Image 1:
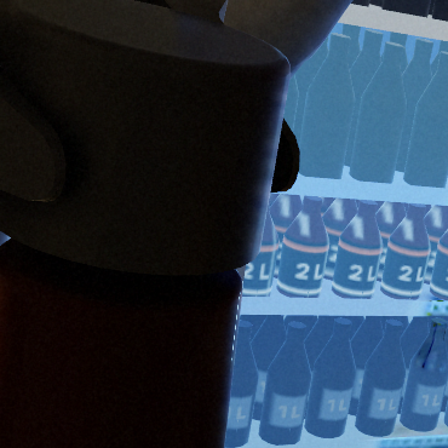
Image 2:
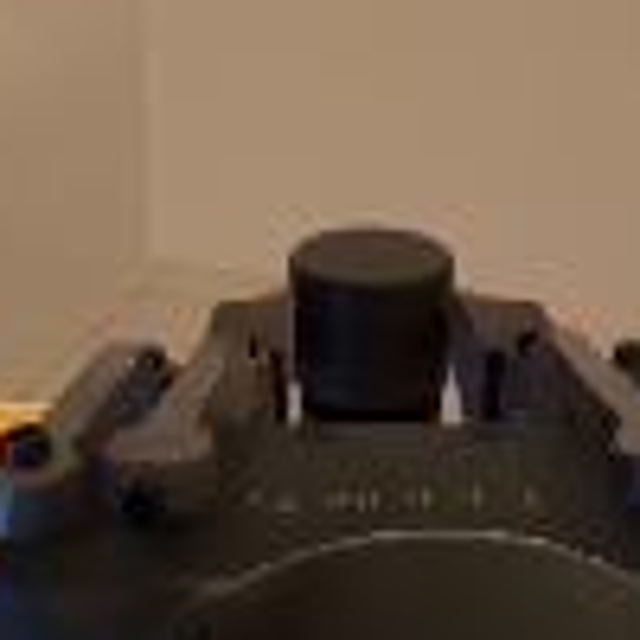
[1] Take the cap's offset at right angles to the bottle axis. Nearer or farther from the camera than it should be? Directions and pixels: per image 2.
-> nearer

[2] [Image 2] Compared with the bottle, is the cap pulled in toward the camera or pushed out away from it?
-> Pulled in

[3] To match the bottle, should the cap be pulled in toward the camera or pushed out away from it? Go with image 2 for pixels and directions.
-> Pushed out
